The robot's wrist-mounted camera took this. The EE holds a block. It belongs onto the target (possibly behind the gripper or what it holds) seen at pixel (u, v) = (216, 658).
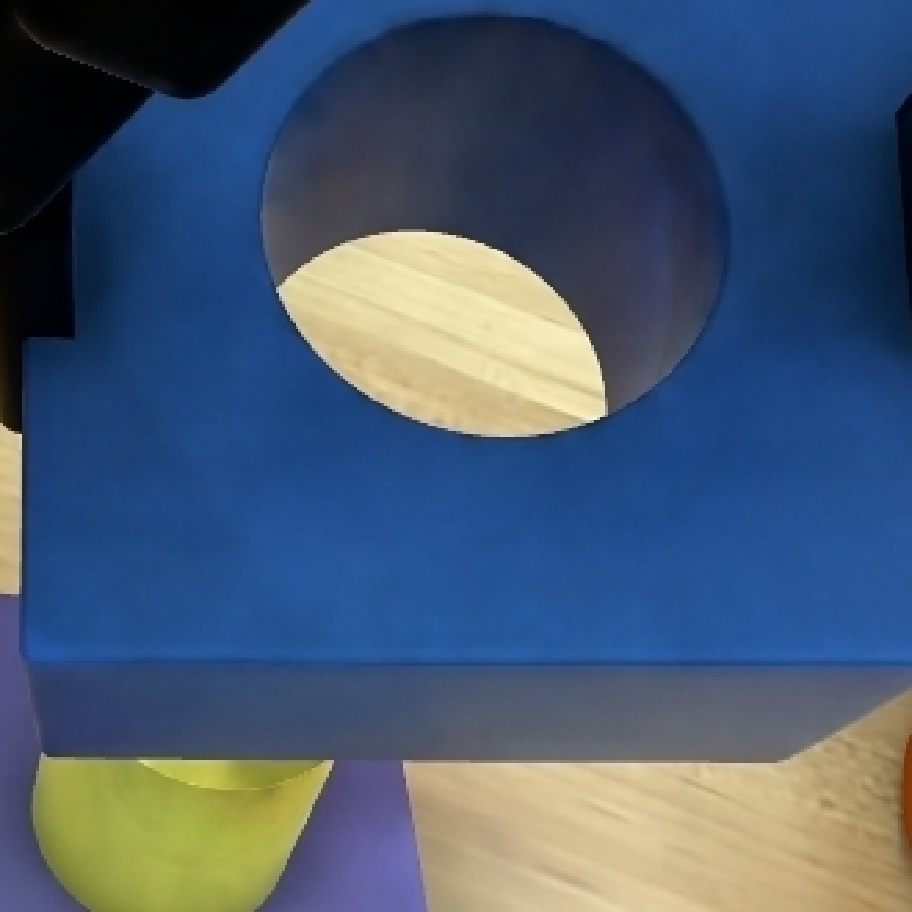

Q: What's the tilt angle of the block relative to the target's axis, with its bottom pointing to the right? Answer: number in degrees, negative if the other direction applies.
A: 1.2
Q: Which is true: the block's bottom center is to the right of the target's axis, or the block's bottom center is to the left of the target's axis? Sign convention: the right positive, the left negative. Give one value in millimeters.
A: 9.9
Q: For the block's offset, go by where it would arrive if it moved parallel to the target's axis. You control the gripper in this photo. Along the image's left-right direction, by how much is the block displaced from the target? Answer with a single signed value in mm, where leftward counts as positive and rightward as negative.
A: -9.9 mm
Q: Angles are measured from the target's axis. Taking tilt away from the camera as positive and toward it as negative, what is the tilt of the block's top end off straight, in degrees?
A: -22.4°
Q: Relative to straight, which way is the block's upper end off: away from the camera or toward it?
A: Its upper end is off toward the camera.
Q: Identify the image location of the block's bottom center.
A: (416, 399)
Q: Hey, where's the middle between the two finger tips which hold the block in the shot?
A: (428, 385)
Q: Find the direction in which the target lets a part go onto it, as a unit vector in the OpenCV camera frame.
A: [-0.19, 0.57, 0.80]
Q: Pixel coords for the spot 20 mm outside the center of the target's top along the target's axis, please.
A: (252, 563)
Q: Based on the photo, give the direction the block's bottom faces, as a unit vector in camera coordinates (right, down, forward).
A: [-0.03, 0.25, 0.97]
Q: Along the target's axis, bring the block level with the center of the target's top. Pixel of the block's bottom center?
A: (289, 686)
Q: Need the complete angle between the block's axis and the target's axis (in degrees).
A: 22.5
